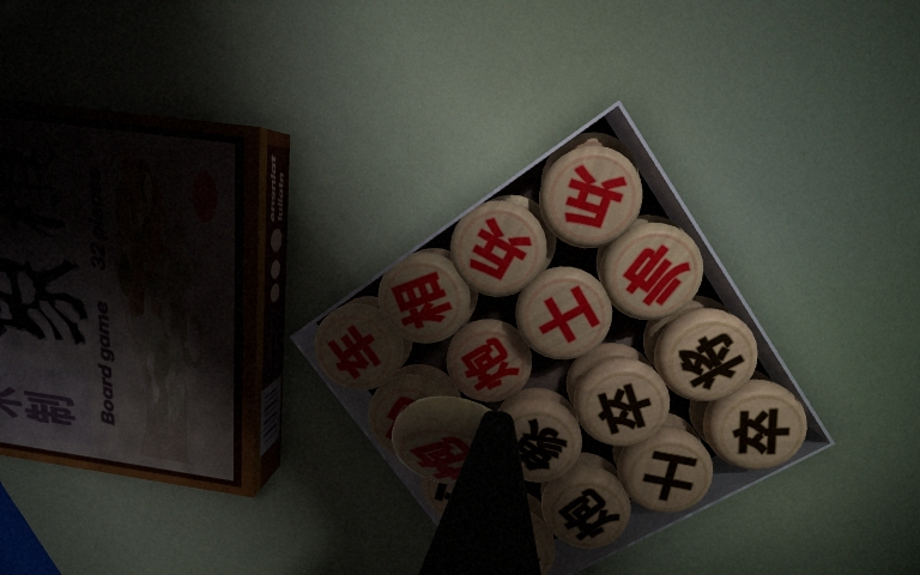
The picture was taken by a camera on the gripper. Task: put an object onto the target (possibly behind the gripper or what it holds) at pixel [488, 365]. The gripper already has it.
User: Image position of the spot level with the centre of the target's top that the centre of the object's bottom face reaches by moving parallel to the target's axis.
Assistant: (469, 363)

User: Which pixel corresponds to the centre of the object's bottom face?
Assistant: (455, 427)

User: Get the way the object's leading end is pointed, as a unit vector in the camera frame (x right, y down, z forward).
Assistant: [0.17, -0.63, 0.76]

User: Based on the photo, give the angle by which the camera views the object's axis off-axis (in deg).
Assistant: 58

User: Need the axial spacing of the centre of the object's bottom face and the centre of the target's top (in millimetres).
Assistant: 39.0

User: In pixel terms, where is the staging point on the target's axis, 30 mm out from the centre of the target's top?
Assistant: (484, 412)

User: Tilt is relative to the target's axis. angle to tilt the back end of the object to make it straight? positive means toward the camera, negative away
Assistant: +28°

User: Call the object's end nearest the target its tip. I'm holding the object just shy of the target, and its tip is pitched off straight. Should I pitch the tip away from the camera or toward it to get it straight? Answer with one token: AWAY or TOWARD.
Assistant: AWAY

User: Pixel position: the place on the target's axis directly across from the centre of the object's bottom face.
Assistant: (482, 431)

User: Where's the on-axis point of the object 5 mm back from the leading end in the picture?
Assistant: (451, 447)

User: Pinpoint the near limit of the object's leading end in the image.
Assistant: (459, 392)
